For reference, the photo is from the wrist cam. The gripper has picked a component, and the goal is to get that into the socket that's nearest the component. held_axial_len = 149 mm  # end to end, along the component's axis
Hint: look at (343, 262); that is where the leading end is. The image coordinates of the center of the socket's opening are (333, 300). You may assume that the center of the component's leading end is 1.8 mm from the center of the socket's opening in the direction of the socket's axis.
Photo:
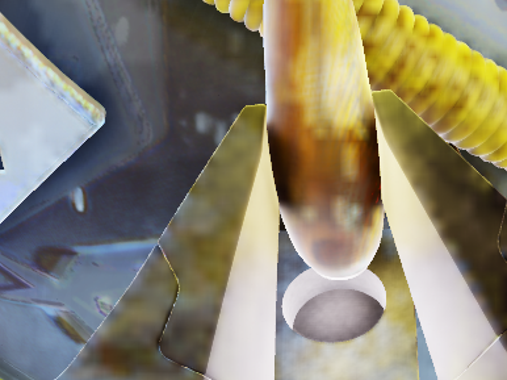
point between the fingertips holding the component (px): (311, 119)
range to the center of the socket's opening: 9.7 cm
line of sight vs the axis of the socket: 30°
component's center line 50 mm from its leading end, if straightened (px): (312, 75)
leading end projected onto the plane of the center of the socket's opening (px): (344, 267)

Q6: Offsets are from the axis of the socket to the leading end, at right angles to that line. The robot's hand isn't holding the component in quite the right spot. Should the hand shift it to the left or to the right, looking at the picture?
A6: It should shift it to the left.

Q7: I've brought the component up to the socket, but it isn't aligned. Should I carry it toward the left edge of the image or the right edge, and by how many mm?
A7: The left edge, 3.8 mm

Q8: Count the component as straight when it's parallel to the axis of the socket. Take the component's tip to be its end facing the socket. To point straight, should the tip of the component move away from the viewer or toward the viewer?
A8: away

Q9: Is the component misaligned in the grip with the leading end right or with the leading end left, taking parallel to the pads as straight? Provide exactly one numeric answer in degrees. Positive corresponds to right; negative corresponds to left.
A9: 2

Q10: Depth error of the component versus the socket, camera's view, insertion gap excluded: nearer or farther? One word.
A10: farther
